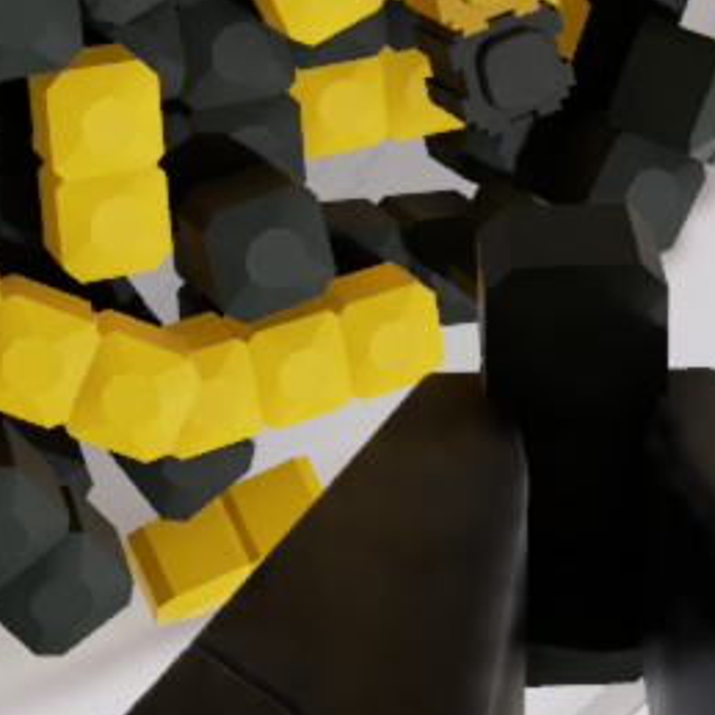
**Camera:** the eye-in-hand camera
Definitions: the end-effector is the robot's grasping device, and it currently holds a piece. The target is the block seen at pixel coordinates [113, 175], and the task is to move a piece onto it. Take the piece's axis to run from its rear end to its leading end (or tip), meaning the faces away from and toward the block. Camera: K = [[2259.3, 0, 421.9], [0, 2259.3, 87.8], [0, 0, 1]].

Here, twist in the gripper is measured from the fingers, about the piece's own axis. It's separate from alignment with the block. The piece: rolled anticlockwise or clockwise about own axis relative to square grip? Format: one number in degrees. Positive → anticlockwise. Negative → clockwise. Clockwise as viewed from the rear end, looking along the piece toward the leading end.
+1
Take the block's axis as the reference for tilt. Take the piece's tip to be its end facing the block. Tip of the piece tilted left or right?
Right
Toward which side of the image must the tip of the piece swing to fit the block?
Left
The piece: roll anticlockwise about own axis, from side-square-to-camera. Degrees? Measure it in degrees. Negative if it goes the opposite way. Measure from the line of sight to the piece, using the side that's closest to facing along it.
-8
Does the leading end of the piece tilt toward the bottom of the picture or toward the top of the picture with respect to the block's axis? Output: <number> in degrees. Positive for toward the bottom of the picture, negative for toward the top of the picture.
-8
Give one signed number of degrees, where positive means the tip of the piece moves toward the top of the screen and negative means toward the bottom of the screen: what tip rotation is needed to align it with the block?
-8
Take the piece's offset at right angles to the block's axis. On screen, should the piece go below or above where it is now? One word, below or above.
above
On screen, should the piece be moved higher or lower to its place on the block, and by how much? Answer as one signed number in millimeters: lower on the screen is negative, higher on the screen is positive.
+1.5 mm
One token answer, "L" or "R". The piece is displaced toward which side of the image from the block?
R
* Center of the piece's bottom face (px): [564, 413]
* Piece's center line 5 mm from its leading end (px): [574, 467]
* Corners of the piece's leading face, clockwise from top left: [476, 207], [652, 201], [646, 603], [483, 610]
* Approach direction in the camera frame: [-0.40, -0.23, 0.89]
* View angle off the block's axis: 22°
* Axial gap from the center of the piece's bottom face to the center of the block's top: 0.0437 m
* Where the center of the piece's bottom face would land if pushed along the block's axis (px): [271, 178]
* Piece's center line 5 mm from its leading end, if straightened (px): [612, 451]
